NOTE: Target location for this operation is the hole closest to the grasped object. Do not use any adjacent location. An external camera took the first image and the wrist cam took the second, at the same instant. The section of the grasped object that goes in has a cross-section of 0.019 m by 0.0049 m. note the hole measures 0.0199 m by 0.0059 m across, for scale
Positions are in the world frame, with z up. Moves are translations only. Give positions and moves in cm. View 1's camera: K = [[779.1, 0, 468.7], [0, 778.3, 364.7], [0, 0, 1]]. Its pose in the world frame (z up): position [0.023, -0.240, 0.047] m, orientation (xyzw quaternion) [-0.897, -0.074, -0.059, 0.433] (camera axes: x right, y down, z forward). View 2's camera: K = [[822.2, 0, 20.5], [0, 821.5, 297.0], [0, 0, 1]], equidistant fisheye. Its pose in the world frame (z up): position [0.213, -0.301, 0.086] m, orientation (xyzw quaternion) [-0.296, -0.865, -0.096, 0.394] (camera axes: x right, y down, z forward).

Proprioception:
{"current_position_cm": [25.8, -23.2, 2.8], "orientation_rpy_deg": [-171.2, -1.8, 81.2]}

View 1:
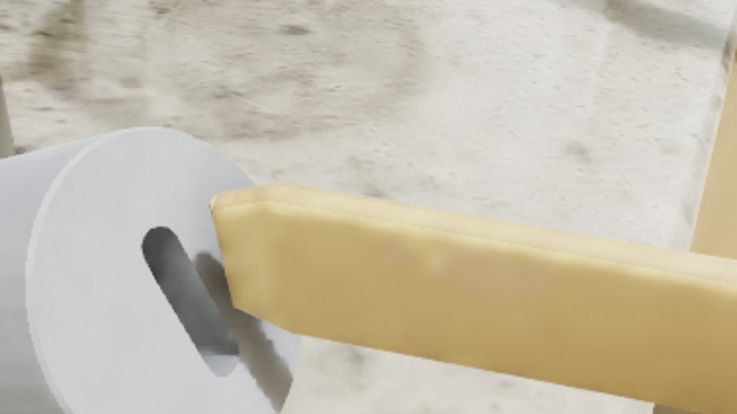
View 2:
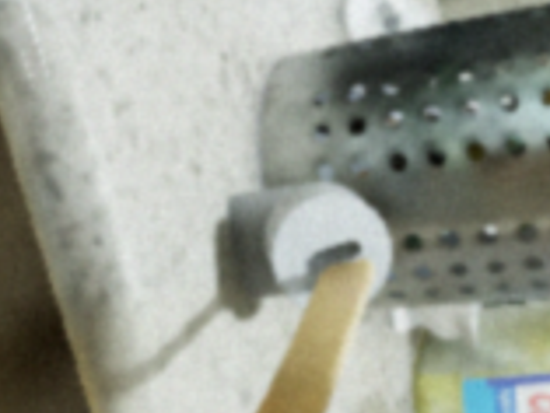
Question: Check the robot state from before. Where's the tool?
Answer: [25.8, -23.2, 2.8]
